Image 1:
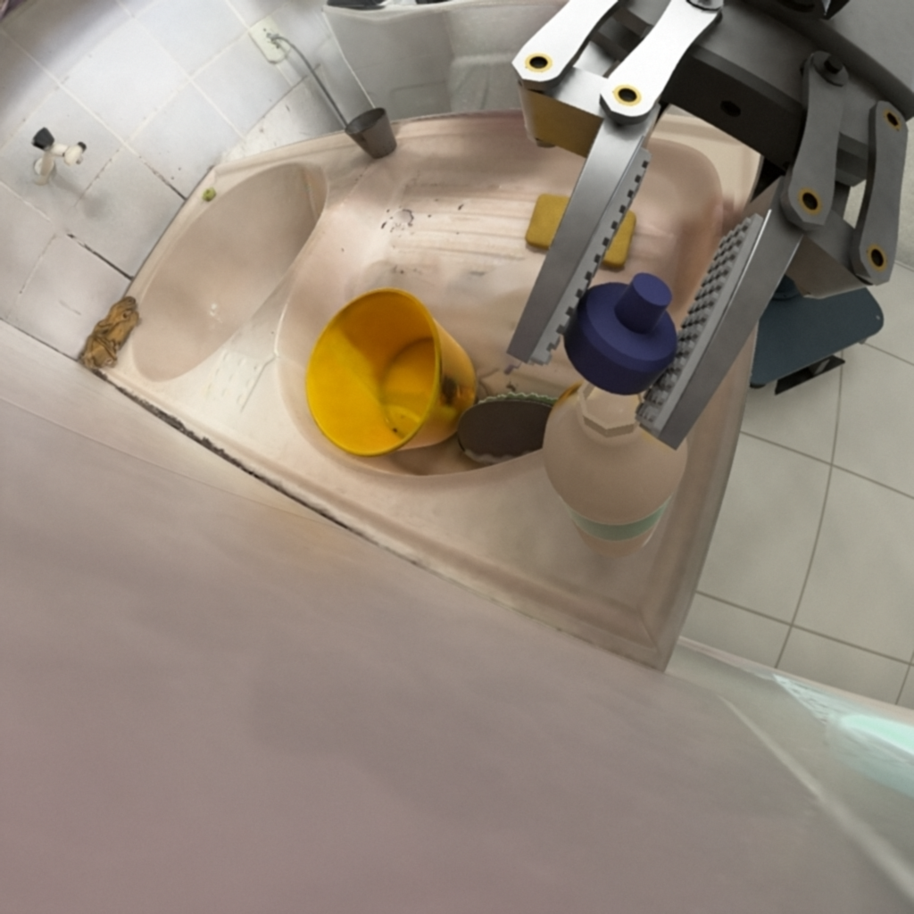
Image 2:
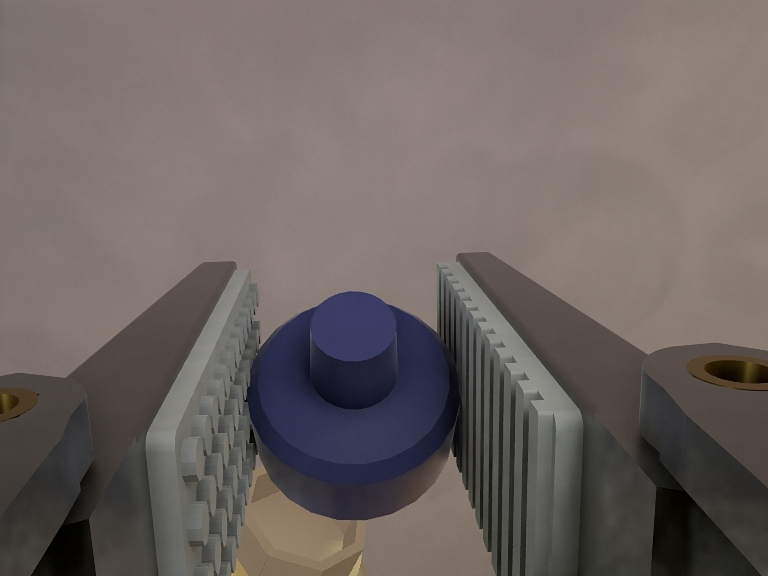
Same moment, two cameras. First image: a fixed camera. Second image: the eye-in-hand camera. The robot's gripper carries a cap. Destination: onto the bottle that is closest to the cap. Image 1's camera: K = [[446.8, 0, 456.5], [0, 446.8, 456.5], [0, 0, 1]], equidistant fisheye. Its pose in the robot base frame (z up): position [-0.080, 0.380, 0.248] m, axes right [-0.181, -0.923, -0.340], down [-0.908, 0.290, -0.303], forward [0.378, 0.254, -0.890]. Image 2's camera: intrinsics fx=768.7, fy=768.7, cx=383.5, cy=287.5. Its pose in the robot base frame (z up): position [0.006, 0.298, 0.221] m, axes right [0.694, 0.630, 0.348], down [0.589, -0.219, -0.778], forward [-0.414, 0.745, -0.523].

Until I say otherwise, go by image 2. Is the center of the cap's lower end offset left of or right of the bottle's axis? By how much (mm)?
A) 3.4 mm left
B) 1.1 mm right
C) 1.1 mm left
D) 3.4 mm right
B
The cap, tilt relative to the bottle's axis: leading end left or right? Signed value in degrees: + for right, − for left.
12
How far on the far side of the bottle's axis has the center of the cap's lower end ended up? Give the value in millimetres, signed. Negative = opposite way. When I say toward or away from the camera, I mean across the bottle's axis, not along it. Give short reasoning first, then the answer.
Image 2: leading end at (354, 425), bottle at (306, 509)
Image 1: leading end at (612, 350), bottle at (612, 395)
Let g be the gap along the axis, d the offset away from image 2's camera, and s the offset to the right in image 2
s ≈ 1.1 mm
In image 2 it looks 11.8 mm out along the axis: 0.66 g + 0.75 d - 0.01 s = 11.8
In image 1 it looks 10.8 mm out along the axis: 0.43 g - 0.61 d + 0.67 s = 10.8
Solving: g = 20.3 mm, d = -2.2 mm
=> -2.2
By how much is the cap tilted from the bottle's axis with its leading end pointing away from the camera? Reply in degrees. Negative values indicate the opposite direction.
23
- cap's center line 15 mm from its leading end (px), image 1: (638, 310)
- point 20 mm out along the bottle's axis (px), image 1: (609, 359)
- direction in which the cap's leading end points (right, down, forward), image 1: [-0.10, 0.38, 0.92]
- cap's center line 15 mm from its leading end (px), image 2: (353, 361)
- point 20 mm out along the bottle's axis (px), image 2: (351, 412)
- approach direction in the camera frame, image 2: [-0.35, 0.78, 0.52]
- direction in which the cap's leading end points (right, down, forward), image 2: [-0.02, 0.62, 0.79]
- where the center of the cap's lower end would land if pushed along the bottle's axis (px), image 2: (307, 524)
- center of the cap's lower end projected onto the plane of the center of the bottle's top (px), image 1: (615, 388)
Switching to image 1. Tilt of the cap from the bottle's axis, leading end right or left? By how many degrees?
25° left
